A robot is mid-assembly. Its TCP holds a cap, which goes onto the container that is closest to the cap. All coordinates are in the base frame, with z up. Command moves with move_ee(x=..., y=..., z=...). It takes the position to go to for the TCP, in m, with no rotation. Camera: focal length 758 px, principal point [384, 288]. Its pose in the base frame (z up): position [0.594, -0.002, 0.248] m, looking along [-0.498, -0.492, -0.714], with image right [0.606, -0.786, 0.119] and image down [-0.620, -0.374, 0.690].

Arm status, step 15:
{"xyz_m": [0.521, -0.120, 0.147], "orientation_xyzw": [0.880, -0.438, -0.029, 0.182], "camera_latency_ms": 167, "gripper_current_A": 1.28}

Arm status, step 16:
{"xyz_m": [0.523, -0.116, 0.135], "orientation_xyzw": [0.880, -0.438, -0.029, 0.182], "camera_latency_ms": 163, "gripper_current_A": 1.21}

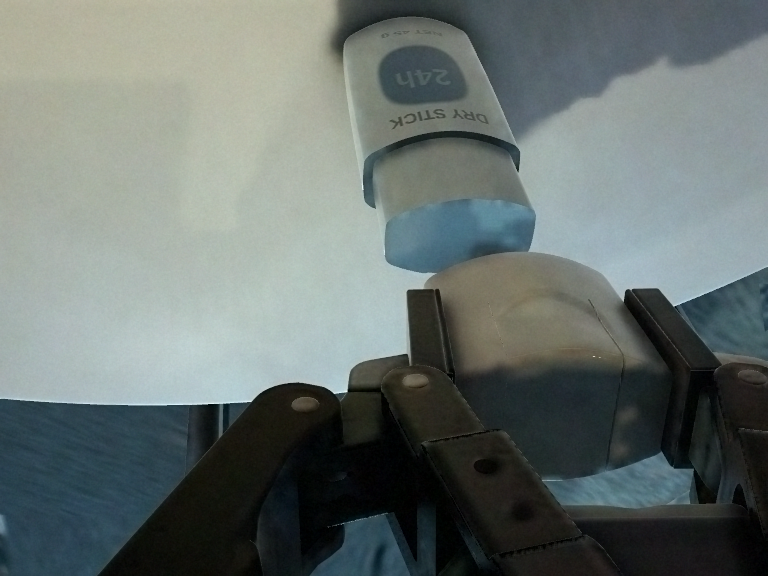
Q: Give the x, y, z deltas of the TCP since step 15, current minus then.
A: [0.002, 0.004, -0.012]
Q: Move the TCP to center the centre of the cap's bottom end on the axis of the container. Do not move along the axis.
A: move_ee(x=0.520, y=-0.107, z=0.135)
